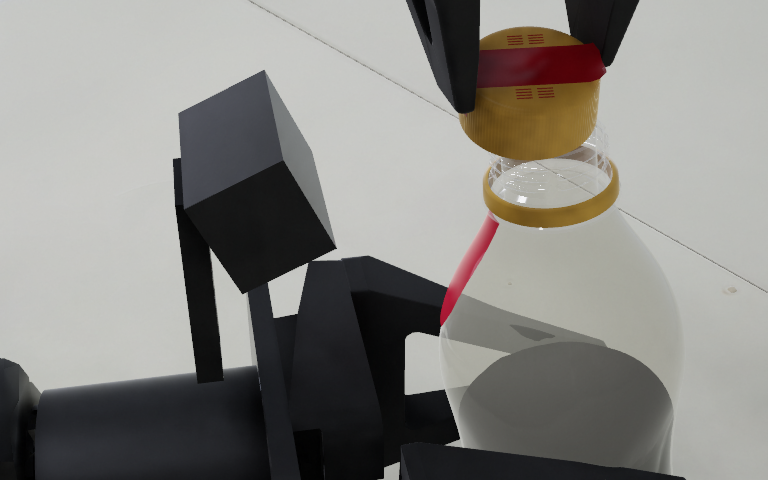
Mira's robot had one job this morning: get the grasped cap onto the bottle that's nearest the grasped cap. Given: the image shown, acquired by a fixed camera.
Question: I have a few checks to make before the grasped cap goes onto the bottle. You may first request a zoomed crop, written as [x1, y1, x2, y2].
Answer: [360, 0, 620, 260]
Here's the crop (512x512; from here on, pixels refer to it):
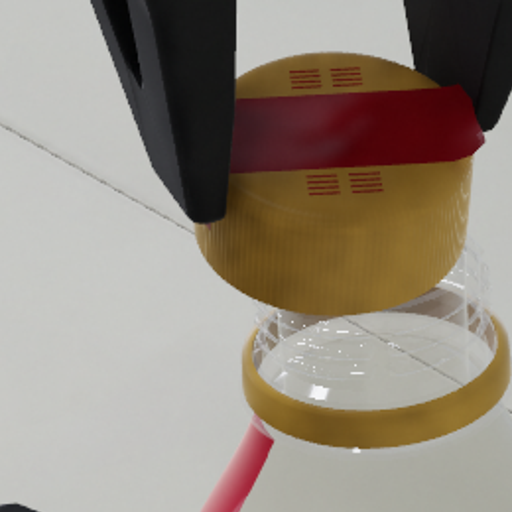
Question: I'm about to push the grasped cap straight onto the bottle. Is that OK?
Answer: Not yet. Tilt the grasped cap's top 6° left and 13° away from the camera, pivoting on its leading end. Shift the grasped cap 4 mm right and 6 mm away from the camera. Then push it straight on.
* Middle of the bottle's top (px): [368, 256]
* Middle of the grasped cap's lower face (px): [329, 222]
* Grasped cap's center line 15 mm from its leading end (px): [335, 113]
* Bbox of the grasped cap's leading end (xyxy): [193, 135, 466, 316]
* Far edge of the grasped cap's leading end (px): [326, 135]
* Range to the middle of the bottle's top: 26.1 cm
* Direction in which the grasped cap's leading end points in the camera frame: [0.05, 0.67, 0.74]
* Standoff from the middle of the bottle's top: 8 mm
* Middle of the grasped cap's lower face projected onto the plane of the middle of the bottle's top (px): [334, 285]
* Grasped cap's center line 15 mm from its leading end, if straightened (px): [319, 97]
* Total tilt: 14°
